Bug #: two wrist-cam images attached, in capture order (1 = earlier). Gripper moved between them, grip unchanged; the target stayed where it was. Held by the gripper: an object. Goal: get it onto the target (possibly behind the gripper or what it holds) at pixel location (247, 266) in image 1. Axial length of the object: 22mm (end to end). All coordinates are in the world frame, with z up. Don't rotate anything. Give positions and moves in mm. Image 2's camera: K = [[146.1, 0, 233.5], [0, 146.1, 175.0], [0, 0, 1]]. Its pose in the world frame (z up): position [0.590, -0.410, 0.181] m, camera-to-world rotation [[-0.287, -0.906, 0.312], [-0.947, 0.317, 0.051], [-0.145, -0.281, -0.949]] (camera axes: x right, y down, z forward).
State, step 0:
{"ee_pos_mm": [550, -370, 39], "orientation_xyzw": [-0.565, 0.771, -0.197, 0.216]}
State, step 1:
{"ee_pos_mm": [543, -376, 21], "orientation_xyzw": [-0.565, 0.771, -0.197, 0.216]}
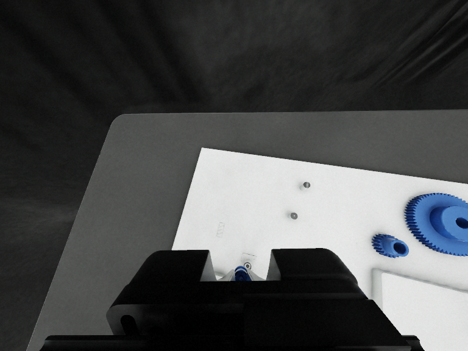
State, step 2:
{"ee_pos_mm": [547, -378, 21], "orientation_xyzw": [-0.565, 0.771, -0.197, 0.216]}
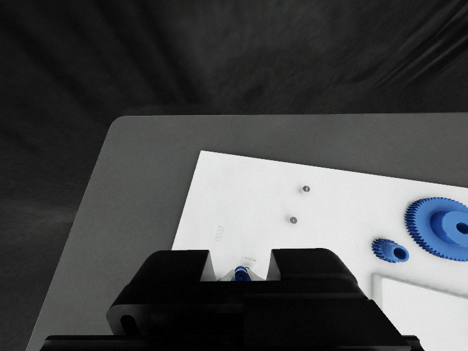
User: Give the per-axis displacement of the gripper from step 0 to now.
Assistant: [-3, -8, -18]

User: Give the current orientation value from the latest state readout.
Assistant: [-0.565, 0.771, -0.197, 0.216]

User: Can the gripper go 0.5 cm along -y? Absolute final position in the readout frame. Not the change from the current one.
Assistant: [547, -383, 21]
